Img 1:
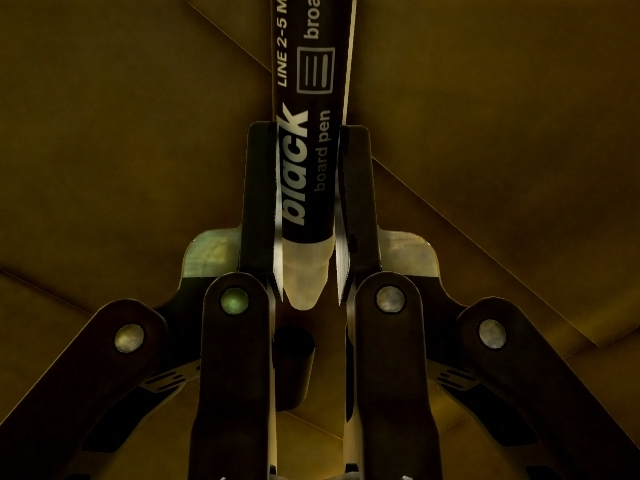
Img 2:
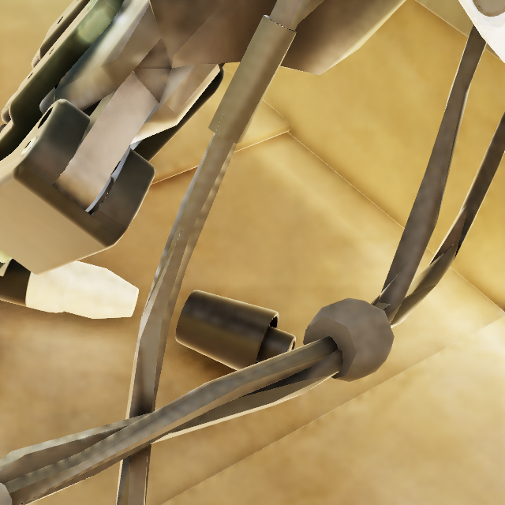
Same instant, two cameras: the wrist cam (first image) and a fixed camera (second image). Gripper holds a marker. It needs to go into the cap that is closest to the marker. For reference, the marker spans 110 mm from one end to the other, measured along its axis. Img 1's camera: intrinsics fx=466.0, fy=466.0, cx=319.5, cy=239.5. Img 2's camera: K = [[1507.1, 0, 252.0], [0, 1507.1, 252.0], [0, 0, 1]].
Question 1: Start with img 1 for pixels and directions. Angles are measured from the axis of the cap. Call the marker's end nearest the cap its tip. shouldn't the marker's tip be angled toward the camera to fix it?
yes

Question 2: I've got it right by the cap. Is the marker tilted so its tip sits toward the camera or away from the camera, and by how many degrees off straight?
Tip away from the camera, 4°

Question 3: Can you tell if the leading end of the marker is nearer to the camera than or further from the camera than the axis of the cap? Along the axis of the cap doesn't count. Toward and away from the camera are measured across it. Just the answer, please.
Further

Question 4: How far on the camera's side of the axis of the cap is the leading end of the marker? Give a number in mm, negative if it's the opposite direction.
-2

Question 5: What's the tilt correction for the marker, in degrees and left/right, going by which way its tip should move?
10° left

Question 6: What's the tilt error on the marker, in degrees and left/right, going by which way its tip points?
10° right
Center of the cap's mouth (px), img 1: (292, 342)
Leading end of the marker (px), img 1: (302, 301)
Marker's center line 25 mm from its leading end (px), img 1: (305, 236)
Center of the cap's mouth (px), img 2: (187, 316)
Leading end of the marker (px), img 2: (134, 302)
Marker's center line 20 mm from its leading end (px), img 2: (65, 284)
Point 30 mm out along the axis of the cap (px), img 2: (88, 279)
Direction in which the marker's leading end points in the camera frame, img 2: [0.97, 0.25, -0.04]
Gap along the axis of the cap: 16 mm
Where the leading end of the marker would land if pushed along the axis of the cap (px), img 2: (186, 321)
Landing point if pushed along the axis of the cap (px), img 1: (293, 337)

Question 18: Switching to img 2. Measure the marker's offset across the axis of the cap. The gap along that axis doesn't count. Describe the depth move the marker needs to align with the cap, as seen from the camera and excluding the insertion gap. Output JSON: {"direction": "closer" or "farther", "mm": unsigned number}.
{"direction": "closer", "mm": 2}

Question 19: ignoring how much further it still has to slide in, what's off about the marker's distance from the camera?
it's too far
